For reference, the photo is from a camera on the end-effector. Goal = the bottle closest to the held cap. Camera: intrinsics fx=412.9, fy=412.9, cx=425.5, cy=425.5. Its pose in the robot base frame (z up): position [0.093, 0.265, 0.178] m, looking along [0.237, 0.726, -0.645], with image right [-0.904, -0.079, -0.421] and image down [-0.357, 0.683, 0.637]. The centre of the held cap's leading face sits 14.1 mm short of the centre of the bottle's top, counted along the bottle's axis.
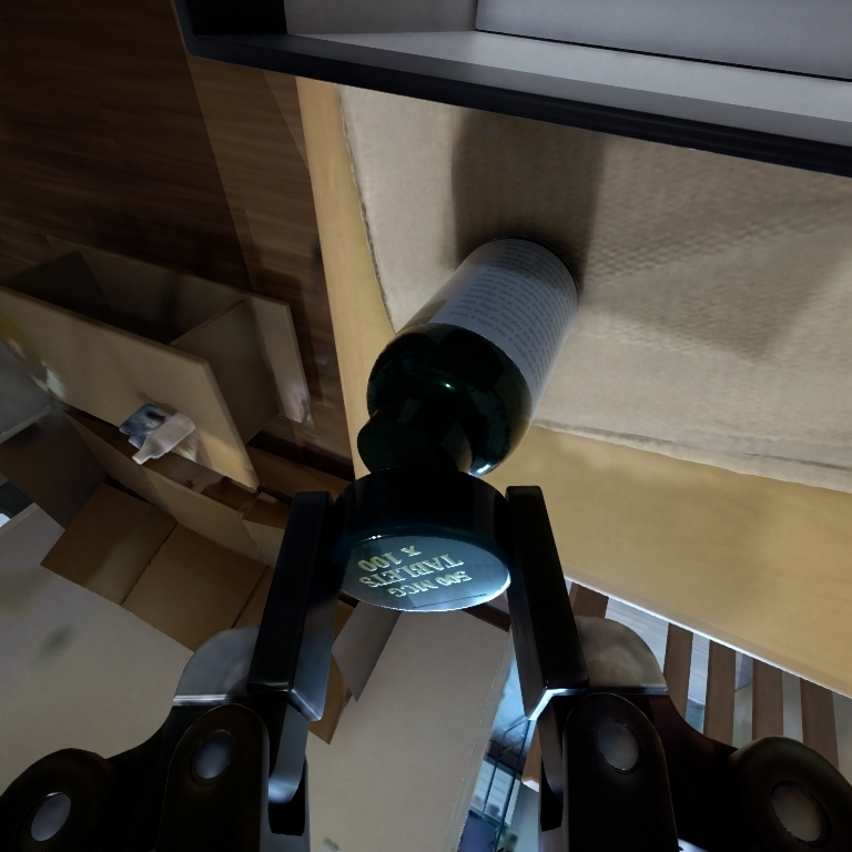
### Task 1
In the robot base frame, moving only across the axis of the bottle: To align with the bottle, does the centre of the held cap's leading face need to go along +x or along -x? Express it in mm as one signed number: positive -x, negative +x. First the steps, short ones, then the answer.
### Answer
Move right ≈ -9.7 mm, along [-0.97, 0.24, 0.00]
Move to the far side ≈ 5.7 mm, along [0.24, 0.97, 0.00]
x: -9.7 × -0.97 + 5.7 × 0.24 = 10.8 mm
=> -10.8
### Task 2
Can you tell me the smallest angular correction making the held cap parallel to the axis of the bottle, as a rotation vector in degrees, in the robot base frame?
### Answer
[0, 24, 0]
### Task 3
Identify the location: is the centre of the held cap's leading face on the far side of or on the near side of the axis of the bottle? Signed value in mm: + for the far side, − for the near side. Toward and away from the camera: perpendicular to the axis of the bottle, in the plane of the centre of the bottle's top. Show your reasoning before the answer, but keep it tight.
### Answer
Leading end at (422, 518), bottle at (406, 465)
Gap along the axis ≈ 14.1 mm
Pushed straight on, it lands at (446, 474)
Its miss has a component of 12.9 px to the near side
Scale that way ≈ 2.26 px/mm
Offset = 12.9 / 2.26 = 5.7 mm
=> -5.7
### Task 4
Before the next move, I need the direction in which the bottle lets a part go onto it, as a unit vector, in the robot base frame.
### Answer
[0.00, 0.00, -1.00]
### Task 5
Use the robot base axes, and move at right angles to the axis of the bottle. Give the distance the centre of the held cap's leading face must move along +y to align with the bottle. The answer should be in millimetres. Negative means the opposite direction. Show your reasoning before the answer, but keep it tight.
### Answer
Move right ≈ -9.7 mm, along [-0.97, 0.24, 0.00]
Move to the far side ≈ 5.7 mm, along [0.24, 0.97, 0.00]
y: -9.7 × 0.24 + 5.7 × 0.97 = 3.2 mm
=> +3.2
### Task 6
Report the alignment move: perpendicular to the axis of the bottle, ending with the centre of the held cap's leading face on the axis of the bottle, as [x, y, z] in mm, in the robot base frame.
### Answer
[10.8, 3.2, 0.0]
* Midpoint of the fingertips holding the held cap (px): (419, 509)
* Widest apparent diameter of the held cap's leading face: 176 px
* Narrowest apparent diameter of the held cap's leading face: 94 px
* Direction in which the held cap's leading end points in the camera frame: [0.02, -0.72, 0.69]
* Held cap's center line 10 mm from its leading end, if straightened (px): (402, 554)
